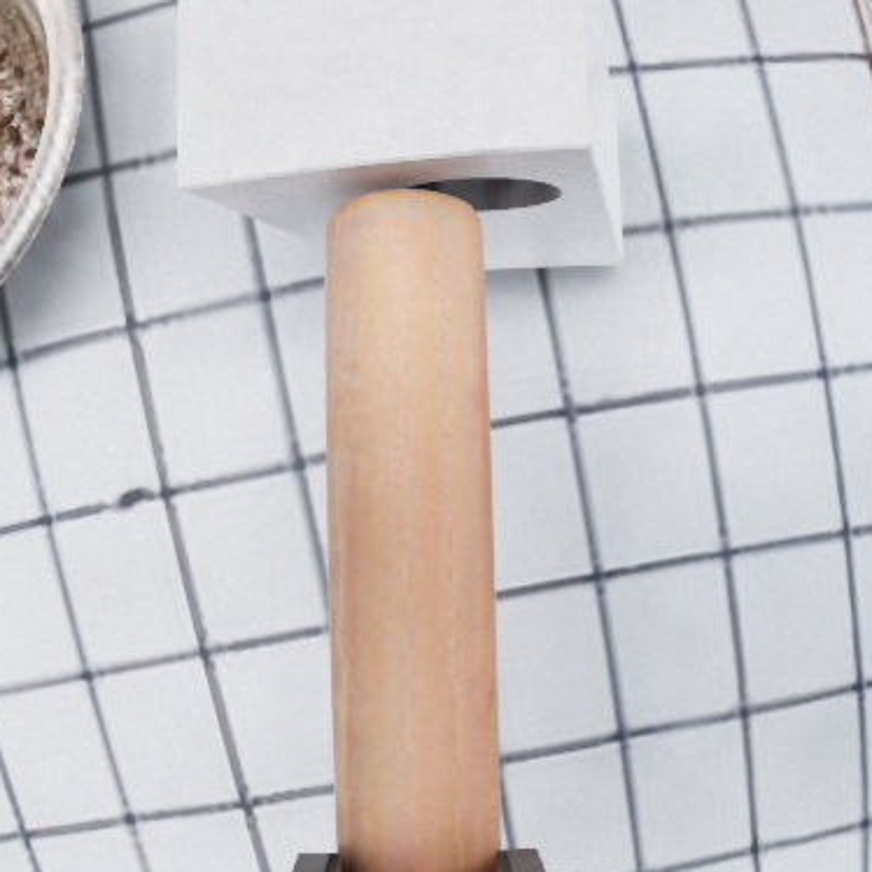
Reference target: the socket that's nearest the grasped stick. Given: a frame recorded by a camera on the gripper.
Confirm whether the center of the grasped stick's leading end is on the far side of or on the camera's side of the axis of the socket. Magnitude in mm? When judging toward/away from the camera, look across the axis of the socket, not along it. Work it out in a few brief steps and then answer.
Leading end at (402, 212), socket at (476, 195)
Gap along the axis ≈ 3.1 mm
Pushed straight in, it lands at (401, 195)
Its miss has a component of 2.8 px towards the camera
Scale that way ≈ 1.21 px/mm
Offset = 2.8 / 1.21 = 2.3 mm
Answer: Camera's side, 2.3 mm
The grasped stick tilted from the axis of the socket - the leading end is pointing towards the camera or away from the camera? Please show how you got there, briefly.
If it were straight, the grasped stick would be seen about 78° from end-on
It's seen about 65° from end-on
Its tail end leans 78 - 65 = 13° towards the camera, so its leading end points away from the camera
Answer: Away
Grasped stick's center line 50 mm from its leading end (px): (408, 492)
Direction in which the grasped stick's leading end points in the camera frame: [-0.03, -1.00, -0.01]
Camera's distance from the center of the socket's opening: 17.7 cm
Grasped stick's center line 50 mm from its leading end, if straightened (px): (412, 494)
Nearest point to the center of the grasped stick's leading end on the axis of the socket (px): (476, 212)
